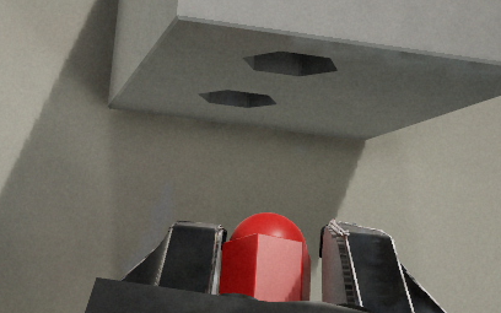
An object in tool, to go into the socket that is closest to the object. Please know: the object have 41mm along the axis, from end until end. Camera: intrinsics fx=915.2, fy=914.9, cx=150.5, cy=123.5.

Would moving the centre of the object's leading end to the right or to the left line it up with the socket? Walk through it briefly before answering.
Leading end at (269, 216), socket at (290, 64)
Gap along the axis ≈ 30.2 mm
Pushed straight in, it lands at (281, 50)
Its miss has a component of 10.1 px to the left
Scale that way ≈ 5.4 px/mm
Offset = 10.1 / 5.4 = 1.9 mm
Final answer: Right
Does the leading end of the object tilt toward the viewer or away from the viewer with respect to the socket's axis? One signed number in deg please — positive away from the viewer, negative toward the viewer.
20
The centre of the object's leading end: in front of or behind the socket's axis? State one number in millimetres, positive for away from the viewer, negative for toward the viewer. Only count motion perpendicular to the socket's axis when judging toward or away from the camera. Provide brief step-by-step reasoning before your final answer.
Leading end at (269, 216), socket at (290, 64)
Gap along the axis ≈ 30.2 mm
Pushed straight in, it lands at (281, 50)
Its miss has a component of 12.9 px toward the viewer
Scale that way ≈ 1.34 px/mm
Offset = 12.9 / 1.34 = 9.6 mm
Final answer: -9.6
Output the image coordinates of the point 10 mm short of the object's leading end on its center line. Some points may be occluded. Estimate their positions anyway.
(266, 269)
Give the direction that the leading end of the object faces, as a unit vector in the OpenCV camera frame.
[0.12, -0.86, 0.50]
